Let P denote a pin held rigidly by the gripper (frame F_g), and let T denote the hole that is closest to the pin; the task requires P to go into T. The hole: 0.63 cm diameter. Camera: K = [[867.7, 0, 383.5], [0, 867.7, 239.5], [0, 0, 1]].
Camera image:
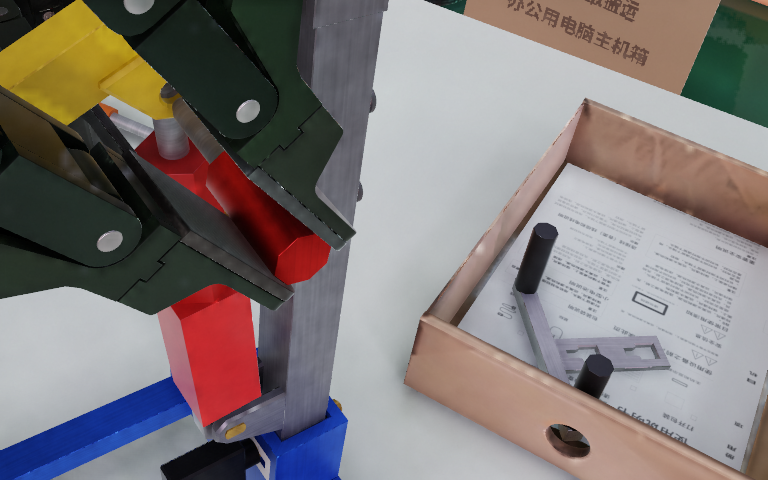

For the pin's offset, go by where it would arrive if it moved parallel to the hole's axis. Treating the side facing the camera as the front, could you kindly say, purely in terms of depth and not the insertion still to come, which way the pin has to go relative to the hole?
Toward the front
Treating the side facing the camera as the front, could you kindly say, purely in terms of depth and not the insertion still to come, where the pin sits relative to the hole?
Behind it
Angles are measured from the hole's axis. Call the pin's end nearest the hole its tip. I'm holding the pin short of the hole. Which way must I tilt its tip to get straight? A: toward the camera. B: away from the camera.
A
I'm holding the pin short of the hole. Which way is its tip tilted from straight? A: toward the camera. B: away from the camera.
B
